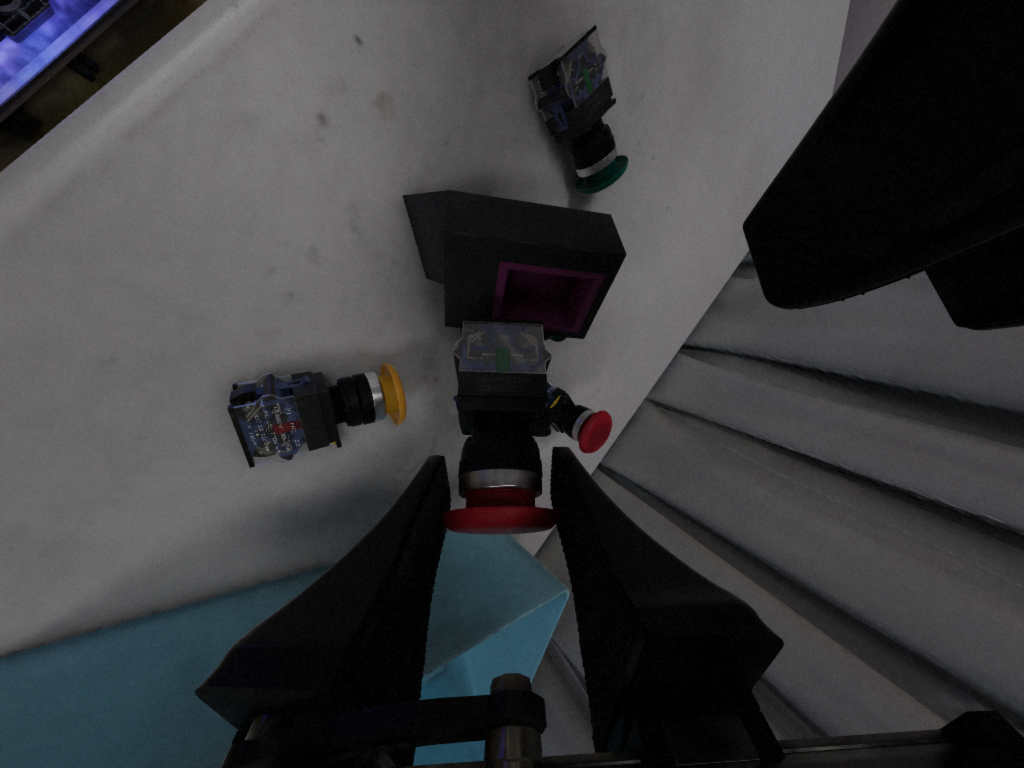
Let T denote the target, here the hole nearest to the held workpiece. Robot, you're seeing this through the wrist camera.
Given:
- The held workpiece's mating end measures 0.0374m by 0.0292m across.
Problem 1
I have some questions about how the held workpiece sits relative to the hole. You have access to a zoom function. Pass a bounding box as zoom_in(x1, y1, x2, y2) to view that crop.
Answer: zoom_in(310, 240, 690, 620)
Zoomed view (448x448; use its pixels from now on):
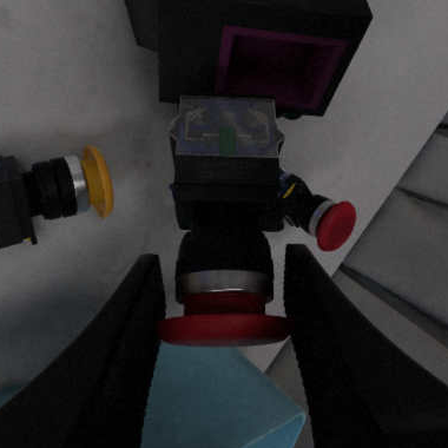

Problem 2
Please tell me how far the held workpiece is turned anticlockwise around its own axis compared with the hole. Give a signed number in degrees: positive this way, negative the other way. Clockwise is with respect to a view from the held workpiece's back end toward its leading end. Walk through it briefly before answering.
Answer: Across its leading end, its midline runs from [181, 116] to [269, 120]
Matched to the hole, that would run from [181, 114] to [268, 122]
So it's rolled about 5° anticlockwise
Answer: 5

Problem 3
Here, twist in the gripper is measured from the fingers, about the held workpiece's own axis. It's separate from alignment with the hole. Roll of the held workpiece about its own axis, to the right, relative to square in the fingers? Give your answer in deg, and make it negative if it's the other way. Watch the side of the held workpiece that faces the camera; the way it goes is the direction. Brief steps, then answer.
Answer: Across its leading end, its midline runs from [181, 116] to [269, 120]
Square in the fingers, that would run from [182, 119] to [270, 117]
So it's rolled about 6° to the right
Answer: 6

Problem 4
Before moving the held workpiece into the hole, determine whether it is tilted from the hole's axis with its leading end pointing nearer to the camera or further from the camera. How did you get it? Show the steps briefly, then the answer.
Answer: If it were straight, the held workpiece would be seen about 48° from end-on
It's seen about 54° from end-on
Its back end leans 54 - 48 = 6° further from the camera, so its leading end points nearer to the camera
Answer: nearer
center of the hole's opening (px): [275, 72]
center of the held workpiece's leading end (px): [226, 118]
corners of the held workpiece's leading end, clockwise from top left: [179, 90], [276, 95], [264, 140], [183, 137]
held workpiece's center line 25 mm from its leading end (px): [225, 178]
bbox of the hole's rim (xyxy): [222, 34, 335, 103]
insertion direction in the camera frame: [-0.03, -0.82, 0.57]
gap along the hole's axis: 21.2 mm
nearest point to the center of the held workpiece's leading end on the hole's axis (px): [280, 111]
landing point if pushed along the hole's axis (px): [225, 79]
